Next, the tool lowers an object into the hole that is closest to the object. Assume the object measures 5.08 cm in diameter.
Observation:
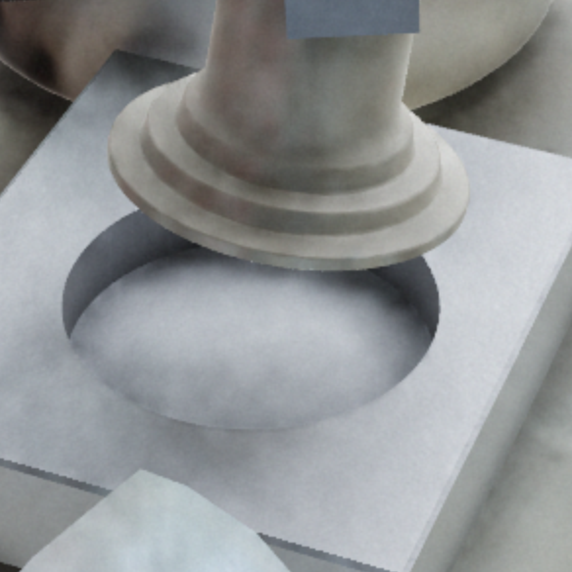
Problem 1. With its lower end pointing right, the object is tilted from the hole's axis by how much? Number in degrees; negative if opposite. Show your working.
Lower end at (288, 172)
20 mm back along its center line: (309, 45)
If it were straight, that would be at (289, 54)
The difference has a component of 20.1 px right
At about 7.42 px/mm, that's 20.1 / 7.42 = 2.7 mm
Its back end leans asin(2.7 / 20) = 8° that way, so its lower end points left
Answer: -8
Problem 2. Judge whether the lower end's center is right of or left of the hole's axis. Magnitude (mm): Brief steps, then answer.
Lower end at (288, 172), hole at (251, 300)
Gap along the axis ≈ 23.5 mm
Pushed straight in, it lands at (286, 301)
Its miss has a component of 35.5 px right
Scale that way ≈ 6.91 px/mm
Offset = 35.5 / 6.91 = 5.1 mm
Answer: right, 5.1 mm
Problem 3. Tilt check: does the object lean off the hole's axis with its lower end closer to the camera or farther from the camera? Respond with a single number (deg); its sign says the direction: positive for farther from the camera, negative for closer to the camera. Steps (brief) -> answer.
Lower end at (288, 172)
20 mm back along its center line: (309, 45)
If it were straight, that would be at (289, 54)
The difference has a component of 10.7 px farther from the camera
At about 4.22 px/mm, that's 10.7 / 4.22 = 2.5 mm
Its back end leans asin(2.5 / 20) = 7° that way, so its lower end points closer to the camera
Answer: -7
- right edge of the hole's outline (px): (440, 301)
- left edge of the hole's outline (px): (62, 299)
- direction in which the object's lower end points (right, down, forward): [-0.15, 0.85, 0.51]
